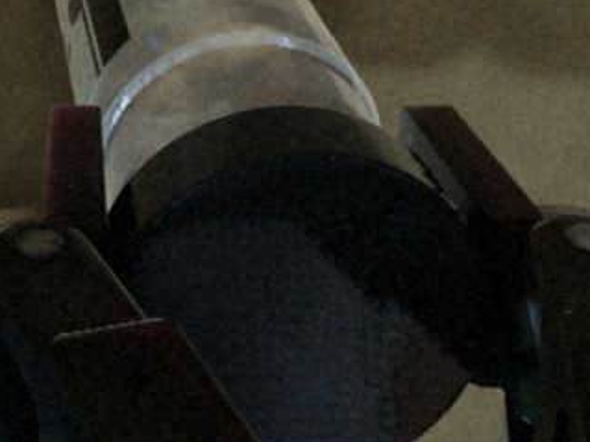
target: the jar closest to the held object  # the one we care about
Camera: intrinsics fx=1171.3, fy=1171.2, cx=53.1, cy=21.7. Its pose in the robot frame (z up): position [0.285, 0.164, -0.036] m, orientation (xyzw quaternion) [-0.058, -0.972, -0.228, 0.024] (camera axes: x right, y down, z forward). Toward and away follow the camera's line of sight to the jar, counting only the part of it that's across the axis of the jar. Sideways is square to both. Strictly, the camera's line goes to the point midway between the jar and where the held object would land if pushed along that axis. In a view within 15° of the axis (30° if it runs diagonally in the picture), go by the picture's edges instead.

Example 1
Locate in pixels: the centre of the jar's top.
x=258, y=215
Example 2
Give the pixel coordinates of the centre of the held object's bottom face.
x=274, y=270
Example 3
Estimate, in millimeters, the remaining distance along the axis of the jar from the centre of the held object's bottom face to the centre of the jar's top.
15 mm
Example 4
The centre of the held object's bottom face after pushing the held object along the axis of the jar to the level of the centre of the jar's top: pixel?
x=247, y=199
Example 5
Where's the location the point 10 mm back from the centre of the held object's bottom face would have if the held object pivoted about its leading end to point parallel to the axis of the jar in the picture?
x=295, y=325
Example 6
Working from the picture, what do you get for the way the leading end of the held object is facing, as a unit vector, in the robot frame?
[-0.03, 0.10, -0.99]
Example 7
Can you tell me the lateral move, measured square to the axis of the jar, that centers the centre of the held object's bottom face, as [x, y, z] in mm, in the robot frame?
[-1.5, 2.9, 0.0]
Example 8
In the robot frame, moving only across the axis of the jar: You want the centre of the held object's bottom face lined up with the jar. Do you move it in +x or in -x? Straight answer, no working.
-x
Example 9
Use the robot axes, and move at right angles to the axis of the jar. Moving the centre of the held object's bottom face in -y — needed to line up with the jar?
no
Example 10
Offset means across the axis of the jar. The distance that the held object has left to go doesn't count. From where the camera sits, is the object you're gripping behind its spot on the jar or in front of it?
In front
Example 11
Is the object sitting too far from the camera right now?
No
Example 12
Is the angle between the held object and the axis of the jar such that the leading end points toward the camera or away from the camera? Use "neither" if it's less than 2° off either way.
away
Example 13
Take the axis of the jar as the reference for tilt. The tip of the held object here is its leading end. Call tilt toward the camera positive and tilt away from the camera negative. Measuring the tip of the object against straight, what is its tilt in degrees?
-6°
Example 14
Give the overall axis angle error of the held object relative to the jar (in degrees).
6
